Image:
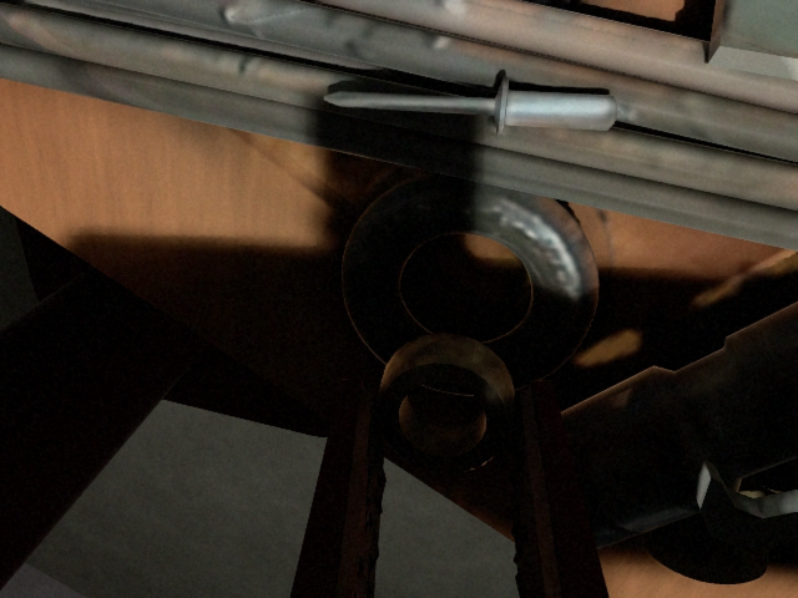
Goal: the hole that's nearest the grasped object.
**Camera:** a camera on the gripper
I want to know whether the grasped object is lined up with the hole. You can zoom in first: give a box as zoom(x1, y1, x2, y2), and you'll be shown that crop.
zoom(290, 140, 630, 480)
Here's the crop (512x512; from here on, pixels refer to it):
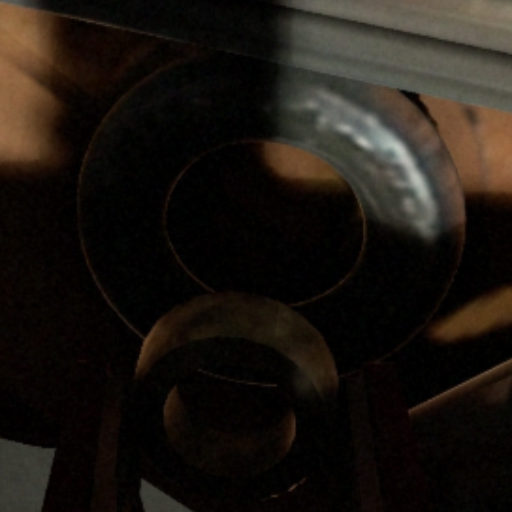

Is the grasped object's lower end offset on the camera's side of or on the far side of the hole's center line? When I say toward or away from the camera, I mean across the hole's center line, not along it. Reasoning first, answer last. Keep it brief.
Leading end at (235, 382), hole at (259, 247)
Gap along the axis ≈ 20.4 mm
Pushed straight in, it lands at (255, 284)
Its miss has a component of 36.8 px away from the camera
Scale that way ≈ 6.33 px/mm
Offset = 36.8 / 6.33 = 5.8 mm
Answer: Far side

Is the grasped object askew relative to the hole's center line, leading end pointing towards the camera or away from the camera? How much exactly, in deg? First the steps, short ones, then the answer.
If it were straight, the grasped object would be seen about 41° from end-on
It's seen about 31° from end-on
Its tail end leans 41 - 31 = 10° towards the camera, so its leading end points away from the camera
Answer: 10° away

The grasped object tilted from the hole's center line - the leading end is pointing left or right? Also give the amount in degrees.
1° left
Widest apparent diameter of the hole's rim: 255 px
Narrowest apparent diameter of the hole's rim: 216 px
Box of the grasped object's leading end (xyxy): [137, 290, 338, 466]
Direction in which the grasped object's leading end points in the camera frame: [0.17, -0.36, 0.92]
